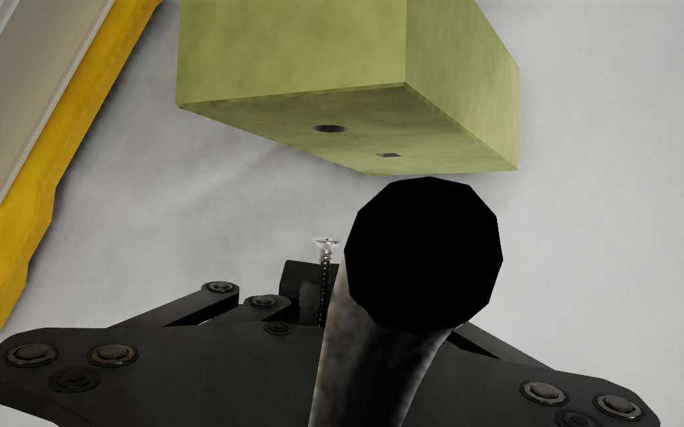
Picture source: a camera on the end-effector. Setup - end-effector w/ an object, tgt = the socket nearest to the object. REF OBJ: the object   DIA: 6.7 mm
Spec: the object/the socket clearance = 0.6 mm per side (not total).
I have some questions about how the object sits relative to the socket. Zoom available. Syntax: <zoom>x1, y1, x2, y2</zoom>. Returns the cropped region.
<zoom>210, 80, 430, 300</zoom>
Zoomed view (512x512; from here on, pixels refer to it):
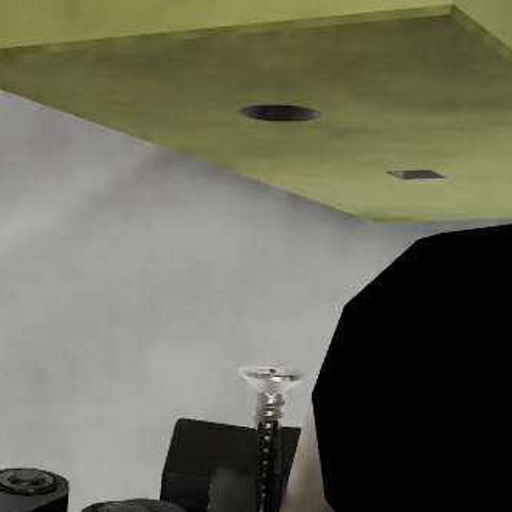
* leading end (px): x=272, y=370
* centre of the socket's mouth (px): x=280, y=113
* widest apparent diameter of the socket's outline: 76 px
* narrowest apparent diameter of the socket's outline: 16 px
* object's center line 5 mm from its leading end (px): x=267, y=419
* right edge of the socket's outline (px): x=318, y=114
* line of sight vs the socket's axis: 78°
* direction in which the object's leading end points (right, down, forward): [0.10, -0.99, -0.09]

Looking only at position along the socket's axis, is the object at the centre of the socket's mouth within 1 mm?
no
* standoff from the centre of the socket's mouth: 27.0 mm

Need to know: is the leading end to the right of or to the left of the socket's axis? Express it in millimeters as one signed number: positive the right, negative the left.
0.1

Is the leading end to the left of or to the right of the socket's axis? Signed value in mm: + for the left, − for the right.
-0.1

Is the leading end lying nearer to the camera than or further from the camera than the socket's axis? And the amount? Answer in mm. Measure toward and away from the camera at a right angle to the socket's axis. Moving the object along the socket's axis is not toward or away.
nearer, 2.2 mm

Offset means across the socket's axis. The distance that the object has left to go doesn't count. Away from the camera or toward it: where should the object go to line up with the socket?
Away from it

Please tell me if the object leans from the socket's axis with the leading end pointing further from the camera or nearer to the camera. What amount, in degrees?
nearer, 10°

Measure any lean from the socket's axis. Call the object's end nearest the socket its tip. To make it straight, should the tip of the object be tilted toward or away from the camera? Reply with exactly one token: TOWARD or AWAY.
AWAY
